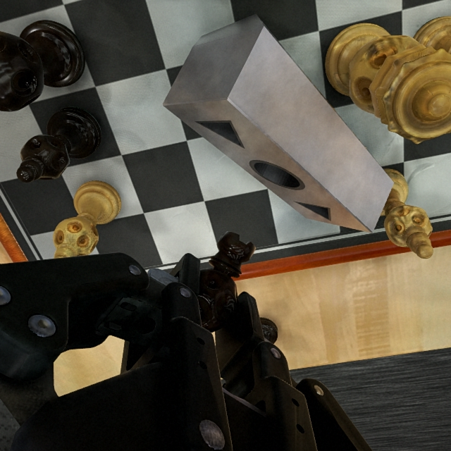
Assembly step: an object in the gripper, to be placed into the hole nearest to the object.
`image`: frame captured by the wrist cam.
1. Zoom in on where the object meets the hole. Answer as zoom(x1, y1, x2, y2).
zoom(140, 130, 350, 340)
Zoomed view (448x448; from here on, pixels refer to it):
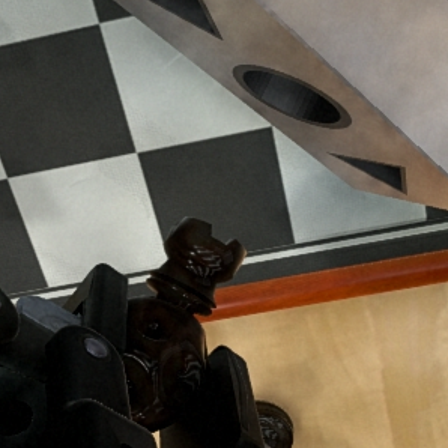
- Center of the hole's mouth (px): (290, 97)
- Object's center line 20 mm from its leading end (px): (169, 319)
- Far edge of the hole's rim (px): (284, 111)
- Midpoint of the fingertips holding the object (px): (145, 346)
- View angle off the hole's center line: 73°
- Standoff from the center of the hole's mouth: 32 mm
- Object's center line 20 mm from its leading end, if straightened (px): (171, 321)
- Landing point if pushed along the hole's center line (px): (276, 99)
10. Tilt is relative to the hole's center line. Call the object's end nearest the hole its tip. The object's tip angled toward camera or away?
away
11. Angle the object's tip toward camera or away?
toward
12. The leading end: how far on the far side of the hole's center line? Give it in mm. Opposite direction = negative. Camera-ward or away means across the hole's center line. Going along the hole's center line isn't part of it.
5
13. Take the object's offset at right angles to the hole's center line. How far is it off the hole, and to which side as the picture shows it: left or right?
3 mm to the left
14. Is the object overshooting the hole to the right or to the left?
left
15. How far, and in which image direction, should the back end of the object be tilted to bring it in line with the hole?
2° to the right
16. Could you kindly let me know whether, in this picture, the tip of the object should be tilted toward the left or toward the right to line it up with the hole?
The tip should be tilted toward the left.
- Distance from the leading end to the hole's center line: 6 mm
